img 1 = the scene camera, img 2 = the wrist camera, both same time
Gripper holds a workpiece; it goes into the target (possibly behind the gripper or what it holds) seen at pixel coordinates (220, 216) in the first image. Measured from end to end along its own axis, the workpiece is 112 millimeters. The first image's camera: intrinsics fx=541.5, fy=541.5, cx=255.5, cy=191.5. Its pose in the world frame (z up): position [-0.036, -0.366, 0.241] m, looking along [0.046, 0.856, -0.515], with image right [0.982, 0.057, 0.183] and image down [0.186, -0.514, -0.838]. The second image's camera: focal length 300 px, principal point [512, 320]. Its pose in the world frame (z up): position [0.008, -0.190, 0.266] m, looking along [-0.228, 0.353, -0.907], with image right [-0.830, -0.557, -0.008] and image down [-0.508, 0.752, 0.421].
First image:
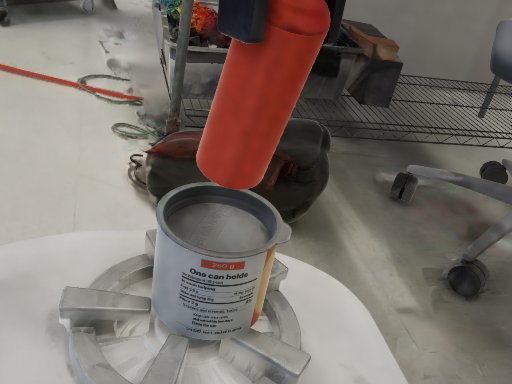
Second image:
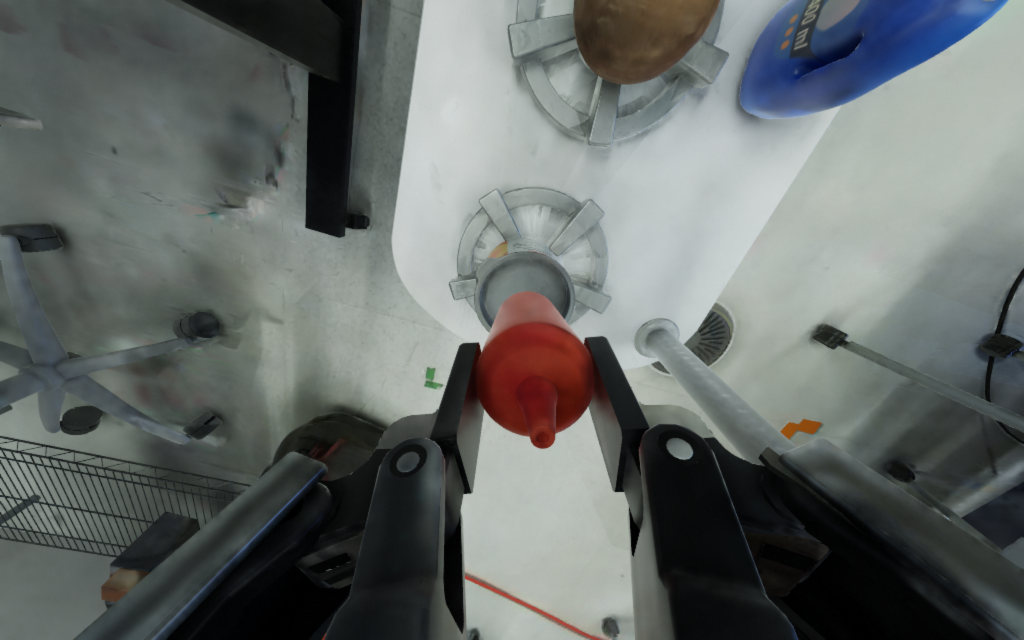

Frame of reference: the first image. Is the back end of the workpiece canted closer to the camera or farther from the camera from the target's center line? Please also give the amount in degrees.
11° closer
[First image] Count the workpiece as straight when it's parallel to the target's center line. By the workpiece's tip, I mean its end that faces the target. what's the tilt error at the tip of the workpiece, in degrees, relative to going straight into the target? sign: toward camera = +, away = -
-11°
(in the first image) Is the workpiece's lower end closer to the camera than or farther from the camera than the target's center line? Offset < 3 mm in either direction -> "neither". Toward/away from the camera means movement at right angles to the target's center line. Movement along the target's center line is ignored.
neither
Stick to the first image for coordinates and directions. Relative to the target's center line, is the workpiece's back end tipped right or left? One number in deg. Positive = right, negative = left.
8
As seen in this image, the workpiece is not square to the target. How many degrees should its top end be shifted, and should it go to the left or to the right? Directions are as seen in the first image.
8 degrees, to the left
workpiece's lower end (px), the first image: [229, 166]
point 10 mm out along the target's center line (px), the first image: [223, 200]
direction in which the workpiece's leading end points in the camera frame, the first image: [-0.30, 0.70, 0.65]
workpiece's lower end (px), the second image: [527, 321]
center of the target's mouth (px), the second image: [524, 301]
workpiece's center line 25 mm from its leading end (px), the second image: [528, 331]
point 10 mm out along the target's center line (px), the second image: [525, 307]
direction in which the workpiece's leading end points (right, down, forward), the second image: [0.02, -0.20, 0.98]
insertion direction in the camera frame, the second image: [0.01, -0.42, 0.91]
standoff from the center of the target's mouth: 30.3 mm
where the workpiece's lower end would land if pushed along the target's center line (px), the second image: [525, 301]
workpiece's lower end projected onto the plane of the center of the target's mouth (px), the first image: [220, 216]
